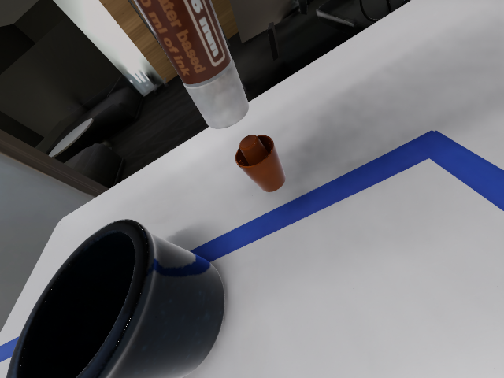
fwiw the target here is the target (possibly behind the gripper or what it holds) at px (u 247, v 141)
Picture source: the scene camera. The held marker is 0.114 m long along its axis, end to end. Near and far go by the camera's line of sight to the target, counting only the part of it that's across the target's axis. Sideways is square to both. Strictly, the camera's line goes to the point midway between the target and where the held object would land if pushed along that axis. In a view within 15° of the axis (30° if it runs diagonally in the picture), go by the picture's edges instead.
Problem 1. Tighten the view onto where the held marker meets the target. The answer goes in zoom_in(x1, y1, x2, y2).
zoom_in(100, 0, 290, 190)
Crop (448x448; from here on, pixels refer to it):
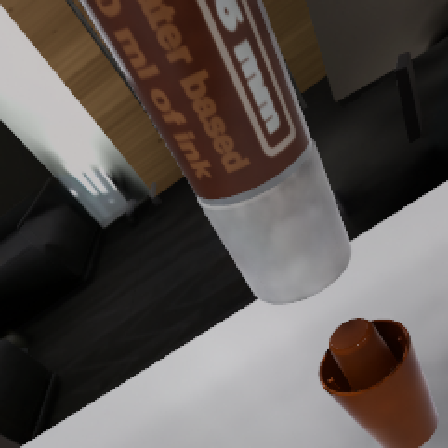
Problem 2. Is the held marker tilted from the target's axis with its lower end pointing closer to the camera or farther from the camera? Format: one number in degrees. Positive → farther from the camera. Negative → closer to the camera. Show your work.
If it were straight, the held marker would be seen about 65° from end-on
It's seen about 60° from end-on
Its top leans 65 - 60 = 5° closer to the camera, so its lower end points farther from the camera
So: 5
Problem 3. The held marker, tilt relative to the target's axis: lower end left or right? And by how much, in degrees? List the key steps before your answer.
Lower end at x=301, y=267
30 mm back along its center line: x=193, y=41
If it were straight, that would be at x=166, y=55
The difference has a component of 30.0 px right
At about 8.86 px/mm, that's 30.0 / 8.86 = 3.4 mm
Its top leans asin(3.4 / 30) = 7° that way, so its lower end points left
So: Left, 7°
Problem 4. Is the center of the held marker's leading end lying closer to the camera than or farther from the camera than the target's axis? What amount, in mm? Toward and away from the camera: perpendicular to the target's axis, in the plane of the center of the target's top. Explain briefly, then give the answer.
Lower end at x=301, y=267, target at x=348, y=333
Gap along the axis ≈ 12.0 mm
Pushed straight on, it lands at x=335, y=321
Its miss has a component of 17.7 px farther from the camera
Scale that way ≈ 3.14 px/mm
Offset = 17.7 / 3.14 = 5.6 mm
So: Farther, 5.6 mm
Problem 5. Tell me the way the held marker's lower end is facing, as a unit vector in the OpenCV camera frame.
[0.30, 0.53, 0.79]
